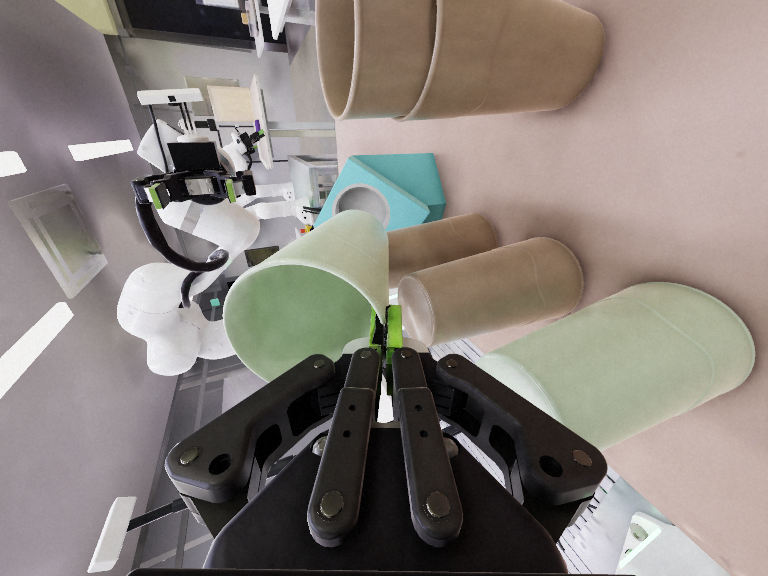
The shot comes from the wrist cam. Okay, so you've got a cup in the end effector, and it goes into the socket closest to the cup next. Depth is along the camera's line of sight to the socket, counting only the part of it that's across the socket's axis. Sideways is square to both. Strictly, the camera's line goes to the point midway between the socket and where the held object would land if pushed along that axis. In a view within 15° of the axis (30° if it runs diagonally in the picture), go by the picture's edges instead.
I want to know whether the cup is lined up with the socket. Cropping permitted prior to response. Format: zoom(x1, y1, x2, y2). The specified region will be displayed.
zoom(210, 90, 460, 340)
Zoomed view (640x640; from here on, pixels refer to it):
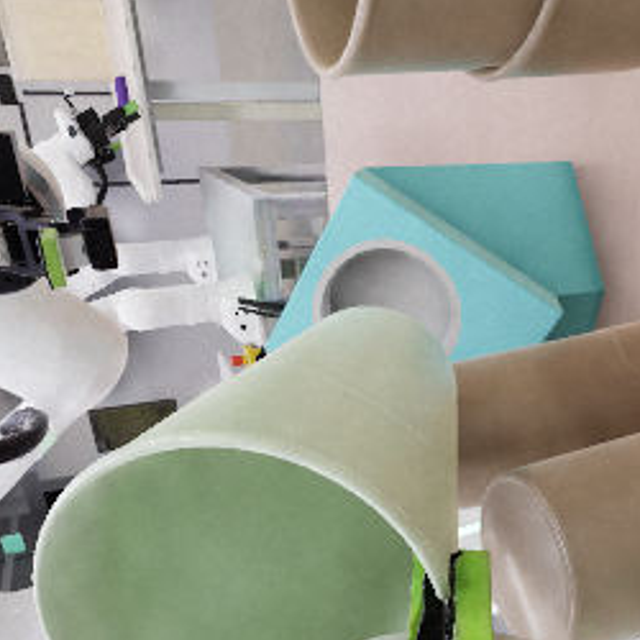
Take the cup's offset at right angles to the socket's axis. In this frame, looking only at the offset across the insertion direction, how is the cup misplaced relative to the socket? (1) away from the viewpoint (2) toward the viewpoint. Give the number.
2
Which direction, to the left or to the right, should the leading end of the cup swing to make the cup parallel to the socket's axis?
left
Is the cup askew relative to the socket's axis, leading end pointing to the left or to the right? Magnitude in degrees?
right, 4°
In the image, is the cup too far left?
No
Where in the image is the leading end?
[374, 388]
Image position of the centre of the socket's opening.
[387, 317]
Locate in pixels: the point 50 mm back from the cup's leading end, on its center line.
[349, 435]
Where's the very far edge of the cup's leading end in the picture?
[350, 458]
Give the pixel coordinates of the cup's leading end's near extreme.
[401, 311]
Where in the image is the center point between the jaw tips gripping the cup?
[450, 591]
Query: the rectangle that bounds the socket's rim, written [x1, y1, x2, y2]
[320, 248, 453, 380]
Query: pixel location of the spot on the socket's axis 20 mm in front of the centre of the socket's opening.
[383, 327]
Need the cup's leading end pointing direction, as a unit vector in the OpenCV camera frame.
[0.08, -0.46, 0.88]
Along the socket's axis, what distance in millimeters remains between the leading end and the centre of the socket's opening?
Unclear from this far: roughly 86 to 128 mm. A closer look would help.
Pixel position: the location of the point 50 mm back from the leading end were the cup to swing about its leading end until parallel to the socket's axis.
[358, 439]
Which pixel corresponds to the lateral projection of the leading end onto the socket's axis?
[359, 393]
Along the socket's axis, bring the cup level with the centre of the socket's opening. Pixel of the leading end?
[398, 314]
